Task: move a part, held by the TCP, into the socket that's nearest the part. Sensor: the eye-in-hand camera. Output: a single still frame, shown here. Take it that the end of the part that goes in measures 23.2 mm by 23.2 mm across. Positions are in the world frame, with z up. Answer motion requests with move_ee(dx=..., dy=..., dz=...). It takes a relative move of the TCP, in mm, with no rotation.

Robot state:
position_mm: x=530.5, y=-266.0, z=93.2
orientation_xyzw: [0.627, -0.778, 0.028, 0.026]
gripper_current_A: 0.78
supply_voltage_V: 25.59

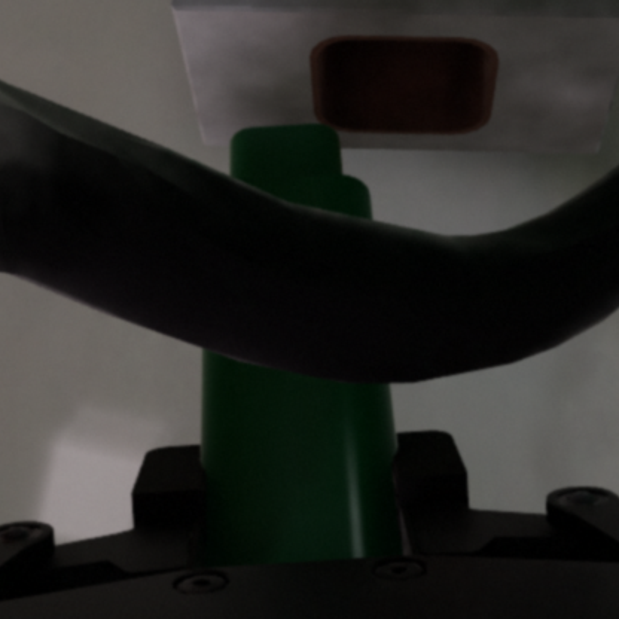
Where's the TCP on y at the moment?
-266.0 mm
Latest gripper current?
0.78 A
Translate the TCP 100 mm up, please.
move_ee(dx=0.0, dy=0.0, dz=100.0)
